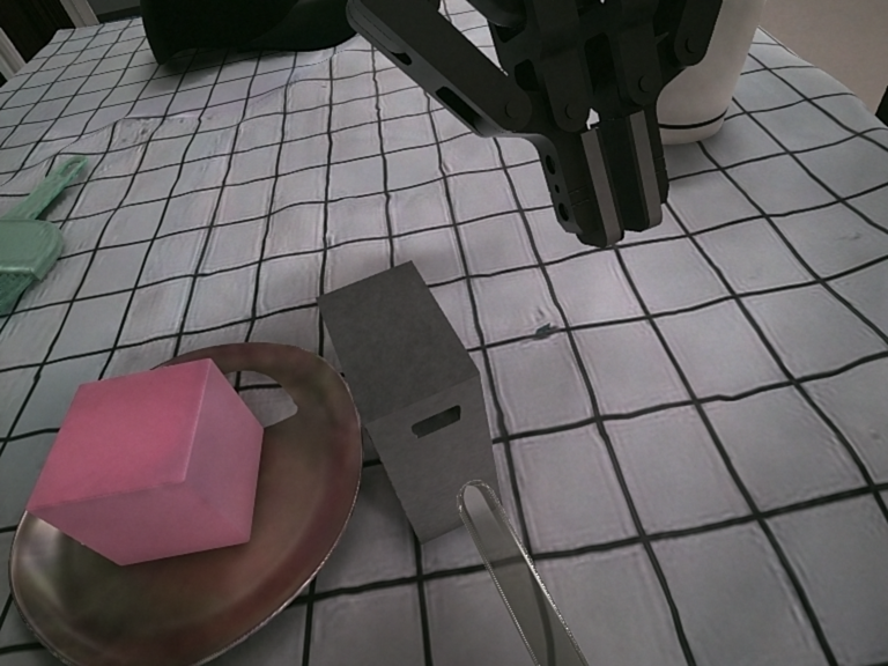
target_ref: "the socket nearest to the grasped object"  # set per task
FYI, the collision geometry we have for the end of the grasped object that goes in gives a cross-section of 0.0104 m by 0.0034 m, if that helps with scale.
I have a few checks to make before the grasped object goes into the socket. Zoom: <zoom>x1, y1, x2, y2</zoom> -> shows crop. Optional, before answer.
<zoom>320, 370, 570, 620</zoom>
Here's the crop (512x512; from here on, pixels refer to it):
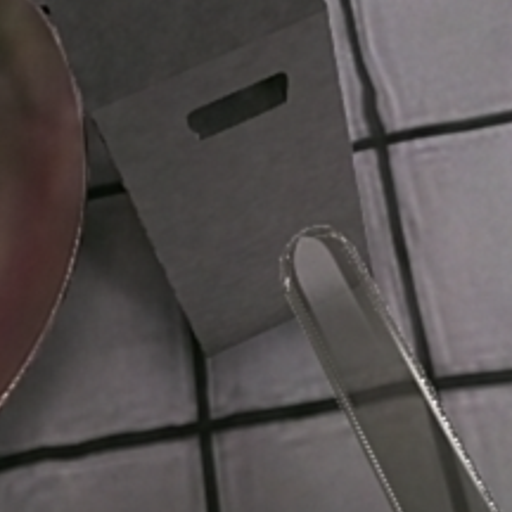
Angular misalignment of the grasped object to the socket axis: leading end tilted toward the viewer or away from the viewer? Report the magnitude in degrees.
1 deg away
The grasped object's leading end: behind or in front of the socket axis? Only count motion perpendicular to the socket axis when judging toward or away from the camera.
Behind
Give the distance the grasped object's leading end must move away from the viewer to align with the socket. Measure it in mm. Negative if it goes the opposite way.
-10.0
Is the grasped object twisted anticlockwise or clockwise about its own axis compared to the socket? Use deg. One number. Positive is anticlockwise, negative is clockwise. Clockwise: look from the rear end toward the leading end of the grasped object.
19
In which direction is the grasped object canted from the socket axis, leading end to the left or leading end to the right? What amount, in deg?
1 deg left
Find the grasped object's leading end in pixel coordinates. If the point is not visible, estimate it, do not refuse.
(302, 236)
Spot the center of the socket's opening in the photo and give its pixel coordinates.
(239, 107)
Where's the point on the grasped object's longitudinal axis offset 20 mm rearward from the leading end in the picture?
(375, 374)
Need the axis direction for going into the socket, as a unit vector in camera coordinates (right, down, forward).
[-0.38, -0.65, 0.66]
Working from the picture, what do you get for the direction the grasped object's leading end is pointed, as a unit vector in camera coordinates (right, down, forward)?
[-0.40, -0.62, 0.67]
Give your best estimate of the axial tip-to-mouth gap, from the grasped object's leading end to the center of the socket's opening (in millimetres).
15.4
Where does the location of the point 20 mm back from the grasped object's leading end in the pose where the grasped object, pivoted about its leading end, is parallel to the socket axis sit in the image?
(372, 377)
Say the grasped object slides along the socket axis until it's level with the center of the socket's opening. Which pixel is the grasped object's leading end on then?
(257, 143)
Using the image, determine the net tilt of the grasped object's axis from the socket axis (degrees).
2
